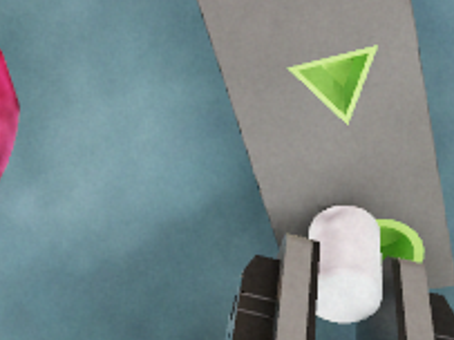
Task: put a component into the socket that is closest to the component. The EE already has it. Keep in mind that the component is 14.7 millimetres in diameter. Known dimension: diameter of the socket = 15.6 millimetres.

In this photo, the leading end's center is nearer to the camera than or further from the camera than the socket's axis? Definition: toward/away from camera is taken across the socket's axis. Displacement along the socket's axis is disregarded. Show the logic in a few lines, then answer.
Leading end at (344, 229), socket at (378, 254)
Gap along the axis ≈ 2.0 mm
Pushed straight in, it lands at (343, 224)
Its miss has a component of 32.9 px nearer to the camera
Scale that way ≈ 3.6 px/mm
Offset = 32.9 / 3.6 = 9.1 mm
Answer: nearer
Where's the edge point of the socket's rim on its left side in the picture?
(342, 257)
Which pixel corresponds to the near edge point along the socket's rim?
(376, 226)
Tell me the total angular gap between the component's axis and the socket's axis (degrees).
4°
